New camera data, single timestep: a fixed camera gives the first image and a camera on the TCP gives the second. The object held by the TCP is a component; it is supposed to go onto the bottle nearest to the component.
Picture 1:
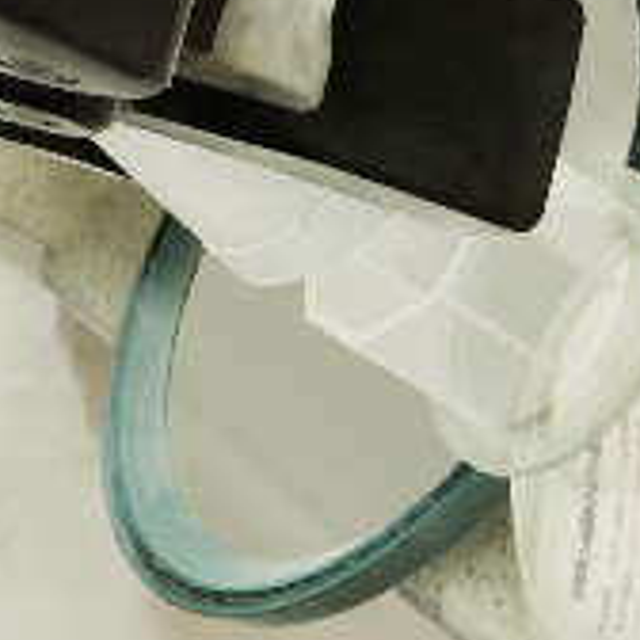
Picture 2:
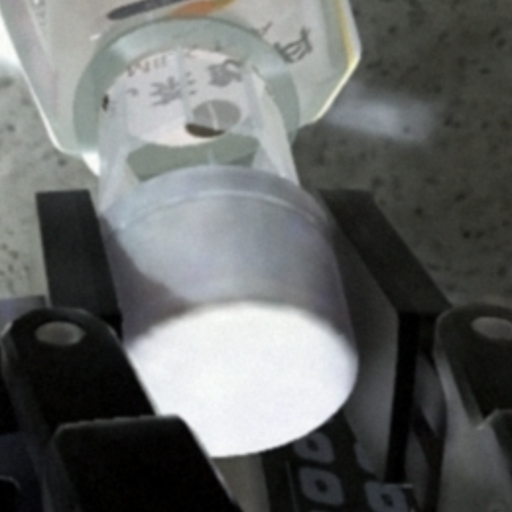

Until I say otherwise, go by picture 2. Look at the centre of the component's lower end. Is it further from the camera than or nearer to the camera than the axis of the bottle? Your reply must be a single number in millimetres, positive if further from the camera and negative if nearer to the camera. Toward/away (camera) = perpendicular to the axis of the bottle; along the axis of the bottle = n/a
3
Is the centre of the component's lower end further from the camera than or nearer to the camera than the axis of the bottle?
Further
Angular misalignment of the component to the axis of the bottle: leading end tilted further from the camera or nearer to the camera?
Nearer
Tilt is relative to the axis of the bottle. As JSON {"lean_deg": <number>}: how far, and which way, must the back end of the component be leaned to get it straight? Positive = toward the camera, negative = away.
{"lean_deg": 12}
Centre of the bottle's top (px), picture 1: (398,214)
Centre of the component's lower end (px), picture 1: (360,150)
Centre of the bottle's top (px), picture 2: (198,198)
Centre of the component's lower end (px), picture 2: (206,246)
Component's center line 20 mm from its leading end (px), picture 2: (228,375)
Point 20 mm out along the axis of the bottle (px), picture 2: (212,295)
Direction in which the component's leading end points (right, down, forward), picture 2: [-0.03, -0.67, 0.74]
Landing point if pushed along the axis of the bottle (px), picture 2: (202,218)
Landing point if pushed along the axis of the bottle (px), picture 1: (408,182)
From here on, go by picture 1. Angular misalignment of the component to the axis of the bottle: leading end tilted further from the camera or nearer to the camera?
Nearer
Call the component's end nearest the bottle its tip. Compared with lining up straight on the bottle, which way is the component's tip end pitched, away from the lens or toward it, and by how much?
Toward the lens, 7°
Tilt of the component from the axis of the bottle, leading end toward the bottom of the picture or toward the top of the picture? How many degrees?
Down, 10°
